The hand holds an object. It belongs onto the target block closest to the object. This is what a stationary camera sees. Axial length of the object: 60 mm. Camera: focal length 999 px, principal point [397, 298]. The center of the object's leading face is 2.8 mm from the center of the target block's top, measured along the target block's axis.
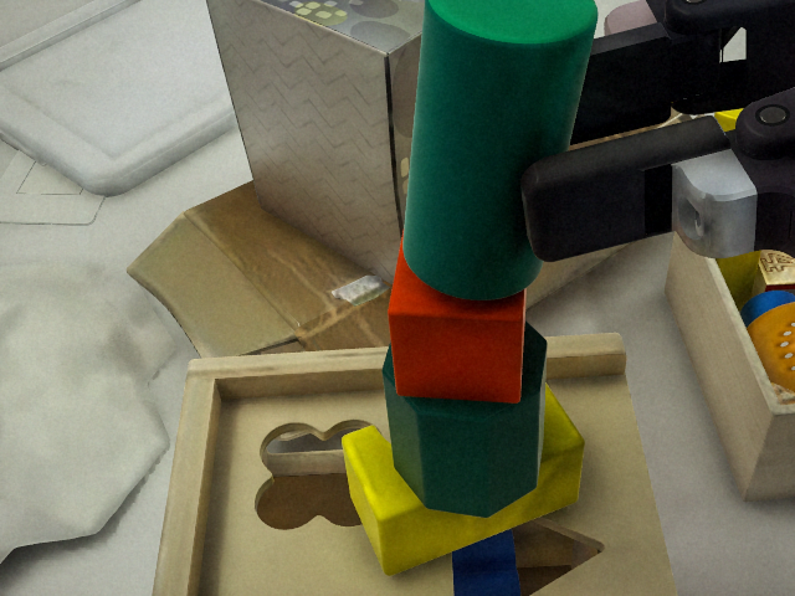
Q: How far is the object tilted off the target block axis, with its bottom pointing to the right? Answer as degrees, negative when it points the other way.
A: -7

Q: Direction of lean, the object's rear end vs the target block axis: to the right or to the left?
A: right

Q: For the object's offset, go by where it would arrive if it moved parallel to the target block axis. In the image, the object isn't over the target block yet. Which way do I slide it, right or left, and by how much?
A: Left, 2.7 mm

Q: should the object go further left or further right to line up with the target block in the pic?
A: further left

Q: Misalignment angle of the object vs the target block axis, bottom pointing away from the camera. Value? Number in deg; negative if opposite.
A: -1

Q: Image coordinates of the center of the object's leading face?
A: [472, 253]

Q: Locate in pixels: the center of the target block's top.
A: [460, 265]

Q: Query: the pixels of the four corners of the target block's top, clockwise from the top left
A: [403, 218], [528, 222], [523, 318], [386, 311]

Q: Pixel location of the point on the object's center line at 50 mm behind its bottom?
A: [503, 49]

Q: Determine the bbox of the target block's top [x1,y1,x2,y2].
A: [386, 218, 528, 318]

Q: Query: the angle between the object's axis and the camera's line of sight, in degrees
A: 49°

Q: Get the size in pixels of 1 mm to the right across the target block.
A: 4.6

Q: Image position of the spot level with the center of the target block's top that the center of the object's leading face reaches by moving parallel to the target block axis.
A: [472, 263]

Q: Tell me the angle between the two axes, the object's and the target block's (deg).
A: 7°
